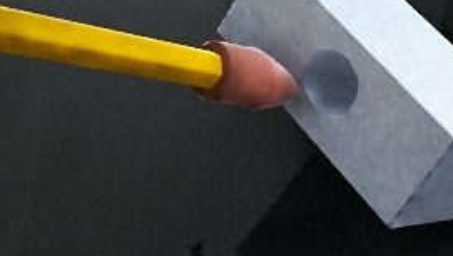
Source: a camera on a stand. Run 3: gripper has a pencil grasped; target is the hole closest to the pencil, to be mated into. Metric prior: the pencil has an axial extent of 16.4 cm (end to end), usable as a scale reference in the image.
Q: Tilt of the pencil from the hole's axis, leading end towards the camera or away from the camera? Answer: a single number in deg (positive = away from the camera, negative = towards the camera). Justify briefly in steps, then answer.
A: Leading end at [285, 84]
50 mm back along its center line: [92, 47]
If it were straight, that would be at [96, 74]
The difference has a component of 6.3 px away from the camera
At about 3.68 px/mm, that's 6.3 / 3.68 = 1.7 mm
Its back end leans asin(1.7 / 50) = 2° that way, so its leading end points towards the camera
Answer: -2

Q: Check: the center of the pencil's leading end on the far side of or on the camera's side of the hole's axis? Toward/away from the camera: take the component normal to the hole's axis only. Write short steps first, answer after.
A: Leading end at [285, 84], hole at [329, 81]
Gap along the axis ≈ 1.5 mm
Pushed straight in, it lands at [290, 84]
Its miss has a component of 39.3 px away from the camera
Scale that way ≈ 3.73 px/mm
Offset = 39.3 / 3.73 = 10.5 mm
Answer: Far side

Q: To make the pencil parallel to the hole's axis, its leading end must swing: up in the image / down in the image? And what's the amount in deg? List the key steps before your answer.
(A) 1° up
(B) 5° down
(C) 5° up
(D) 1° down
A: Leading end at [285, 84]
50 mm back along its center line: [92, 47]
If it were straight, that would be at [96, 74]
The difference has a component of 27.4 px up in the image
At about 5.85 px/mm, that's 27.4 / 5.85 = 4.7 mm
Its back end leans asin(4.7 / 50) = 5° that way, so its leading end points down in the image
Answer: C

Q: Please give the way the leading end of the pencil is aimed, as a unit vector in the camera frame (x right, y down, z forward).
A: [0.66, 0.13, 0.74]

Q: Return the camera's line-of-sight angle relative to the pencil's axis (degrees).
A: 42°
